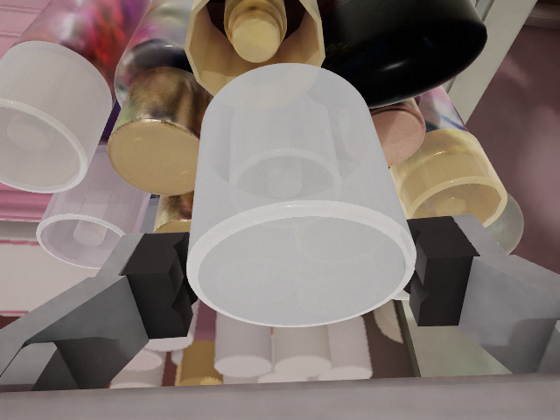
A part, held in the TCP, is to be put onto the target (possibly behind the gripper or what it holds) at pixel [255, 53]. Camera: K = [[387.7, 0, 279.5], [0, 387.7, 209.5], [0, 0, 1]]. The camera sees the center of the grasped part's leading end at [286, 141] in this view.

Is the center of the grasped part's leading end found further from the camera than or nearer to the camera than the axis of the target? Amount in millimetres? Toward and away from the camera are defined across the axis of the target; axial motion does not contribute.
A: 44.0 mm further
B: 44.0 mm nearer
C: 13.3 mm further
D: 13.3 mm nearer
C

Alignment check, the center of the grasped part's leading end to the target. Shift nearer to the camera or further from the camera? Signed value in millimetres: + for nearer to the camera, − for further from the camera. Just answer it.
13.3

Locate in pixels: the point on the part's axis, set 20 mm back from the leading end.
[291, 192]

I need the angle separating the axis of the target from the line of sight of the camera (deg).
27 degrees

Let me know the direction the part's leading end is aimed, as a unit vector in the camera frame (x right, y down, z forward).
[-0.04, -0.76, 0.65]

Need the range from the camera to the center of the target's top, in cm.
12.9 cm

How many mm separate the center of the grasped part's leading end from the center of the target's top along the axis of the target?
26.8 mm

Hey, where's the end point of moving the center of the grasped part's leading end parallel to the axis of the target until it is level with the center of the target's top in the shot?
[283, 90]

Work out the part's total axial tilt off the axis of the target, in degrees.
1 degree

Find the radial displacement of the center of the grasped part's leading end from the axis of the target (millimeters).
15.7 mm
